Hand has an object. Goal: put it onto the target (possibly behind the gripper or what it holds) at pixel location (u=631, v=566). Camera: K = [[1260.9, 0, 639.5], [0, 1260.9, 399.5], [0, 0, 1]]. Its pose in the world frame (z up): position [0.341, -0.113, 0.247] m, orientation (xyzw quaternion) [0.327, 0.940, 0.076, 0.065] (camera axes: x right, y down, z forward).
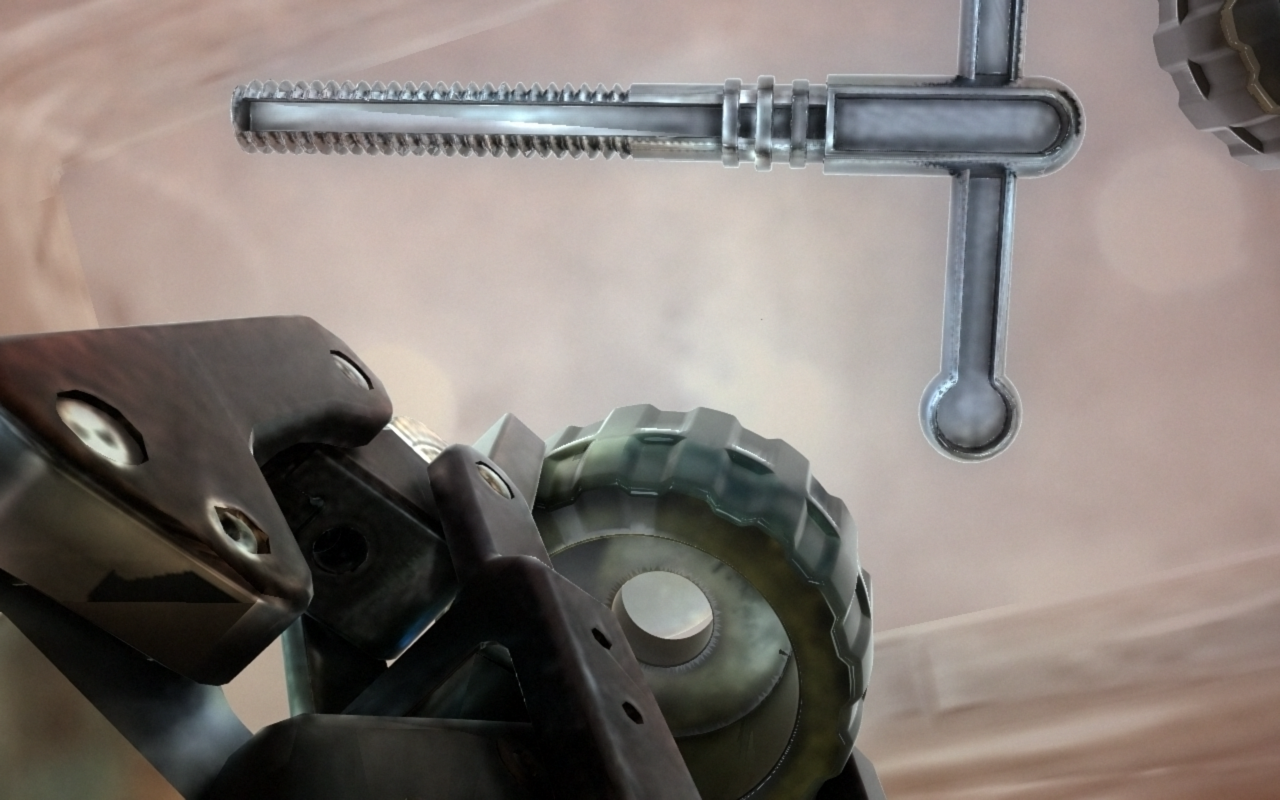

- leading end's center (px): [670, 591]
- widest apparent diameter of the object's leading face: 396 px
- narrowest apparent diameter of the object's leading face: 359 px
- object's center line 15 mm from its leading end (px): [656, 635]
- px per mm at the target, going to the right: 6.3
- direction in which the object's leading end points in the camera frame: [0.16, -0.26, 0.95]
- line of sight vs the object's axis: 25°
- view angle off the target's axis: 19°
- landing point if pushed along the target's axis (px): [672, 579]
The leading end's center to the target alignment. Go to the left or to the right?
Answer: left
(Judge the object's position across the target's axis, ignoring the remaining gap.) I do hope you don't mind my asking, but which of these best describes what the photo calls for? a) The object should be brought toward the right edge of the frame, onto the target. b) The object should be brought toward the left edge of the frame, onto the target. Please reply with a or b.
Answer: b
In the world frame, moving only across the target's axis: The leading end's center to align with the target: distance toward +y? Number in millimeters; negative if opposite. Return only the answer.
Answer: -6
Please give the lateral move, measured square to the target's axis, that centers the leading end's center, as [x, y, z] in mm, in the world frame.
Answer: [3.7, -5.6, 0.0]
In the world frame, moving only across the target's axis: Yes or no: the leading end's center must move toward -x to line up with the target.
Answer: no
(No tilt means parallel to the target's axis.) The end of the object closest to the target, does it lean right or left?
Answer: It leans right.
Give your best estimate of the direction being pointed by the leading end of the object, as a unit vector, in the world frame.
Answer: [-0.12, -0.01, -0.99]
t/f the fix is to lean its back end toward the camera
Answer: true
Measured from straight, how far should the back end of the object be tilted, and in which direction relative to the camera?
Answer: 6°, toward the camera
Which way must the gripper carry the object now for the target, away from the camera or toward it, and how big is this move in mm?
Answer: Toward the camera, 1 mm.
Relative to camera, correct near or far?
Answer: Near
